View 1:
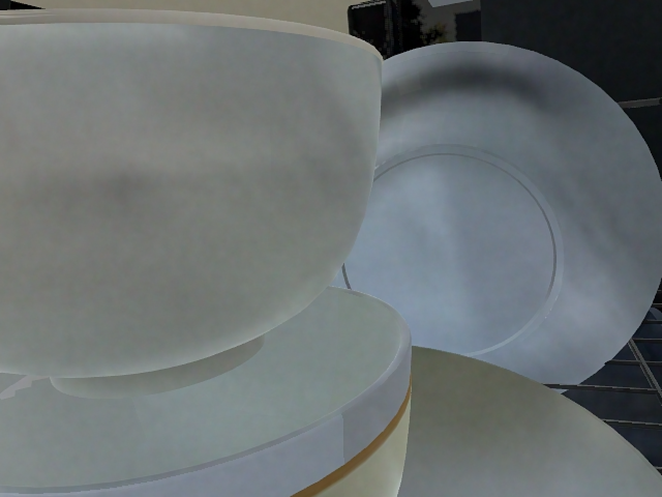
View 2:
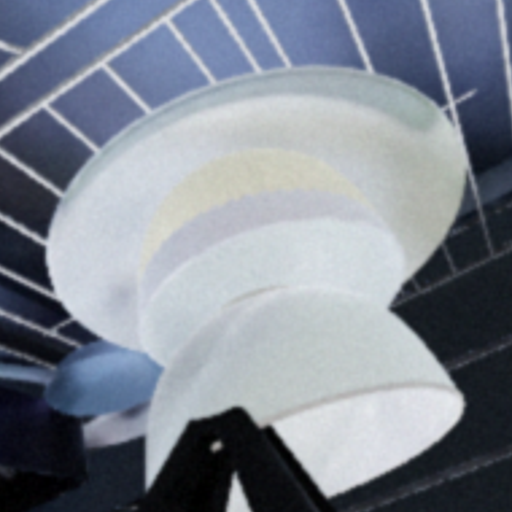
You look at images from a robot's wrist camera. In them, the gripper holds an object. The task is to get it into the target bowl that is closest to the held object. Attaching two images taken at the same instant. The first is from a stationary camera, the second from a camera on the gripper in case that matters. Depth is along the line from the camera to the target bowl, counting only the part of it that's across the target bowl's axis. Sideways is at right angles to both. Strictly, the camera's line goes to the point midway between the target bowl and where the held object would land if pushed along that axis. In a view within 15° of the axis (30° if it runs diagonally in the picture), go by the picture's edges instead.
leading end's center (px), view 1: (164, 350)
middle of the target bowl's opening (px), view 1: (187, 347)
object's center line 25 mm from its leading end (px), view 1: (148, 249)
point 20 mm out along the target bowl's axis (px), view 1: (174, 271)
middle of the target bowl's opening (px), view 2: (277, 310)
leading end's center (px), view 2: (262, 321)
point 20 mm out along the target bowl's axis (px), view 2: (290, 351)
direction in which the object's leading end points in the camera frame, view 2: [-0.29, -0.77, 0.57]
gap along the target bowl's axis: 2 mm
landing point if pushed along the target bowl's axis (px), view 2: (261, 316)
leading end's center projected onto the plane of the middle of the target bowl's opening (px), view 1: (165, 359)
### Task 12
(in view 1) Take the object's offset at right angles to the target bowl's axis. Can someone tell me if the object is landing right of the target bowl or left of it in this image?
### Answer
It's landing left of it.
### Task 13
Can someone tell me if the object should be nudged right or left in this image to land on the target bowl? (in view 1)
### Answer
It should be nudged right.
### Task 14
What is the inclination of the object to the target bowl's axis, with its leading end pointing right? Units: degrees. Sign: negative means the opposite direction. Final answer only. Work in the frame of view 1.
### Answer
-1
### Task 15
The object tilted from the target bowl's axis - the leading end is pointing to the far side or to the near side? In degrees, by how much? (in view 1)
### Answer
1° to the near side
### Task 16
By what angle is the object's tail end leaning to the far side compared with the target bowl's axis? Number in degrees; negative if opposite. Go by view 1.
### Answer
+1
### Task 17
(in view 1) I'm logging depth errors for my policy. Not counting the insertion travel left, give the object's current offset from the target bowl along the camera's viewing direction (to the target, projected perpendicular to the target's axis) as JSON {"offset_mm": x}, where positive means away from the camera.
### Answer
{"offset_mm": -5}
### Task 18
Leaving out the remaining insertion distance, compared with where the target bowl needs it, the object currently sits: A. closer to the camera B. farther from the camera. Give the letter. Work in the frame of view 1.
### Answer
A
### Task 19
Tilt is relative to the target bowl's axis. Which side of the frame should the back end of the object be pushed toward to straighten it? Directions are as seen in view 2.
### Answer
Left
